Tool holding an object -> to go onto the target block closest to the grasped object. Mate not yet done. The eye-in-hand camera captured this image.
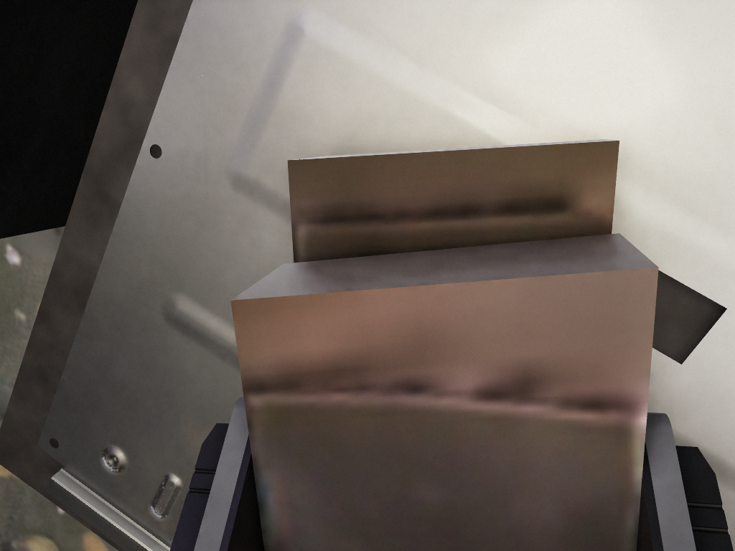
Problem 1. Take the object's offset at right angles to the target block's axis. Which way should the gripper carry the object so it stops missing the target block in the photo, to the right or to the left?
It should carry it to the left.

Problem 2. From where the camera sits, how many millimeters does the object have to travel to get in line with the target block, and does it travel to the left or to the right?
4 mm, to the left

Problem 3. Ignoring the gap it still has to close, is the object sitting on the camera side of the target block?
No

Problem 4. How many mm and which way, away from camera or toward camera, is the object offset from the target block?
6 mm away from the camera.

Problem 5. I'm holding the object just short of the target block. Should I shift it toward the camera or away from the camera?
I should shift it toward the camera.

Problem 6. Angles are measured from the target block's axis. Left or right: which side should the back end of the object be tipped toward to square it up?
Left

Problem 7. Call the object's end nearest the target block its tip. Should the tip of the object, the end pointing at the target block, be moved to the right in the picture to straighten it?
Yes

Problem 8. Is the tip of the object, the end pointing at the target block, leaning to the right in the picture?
No
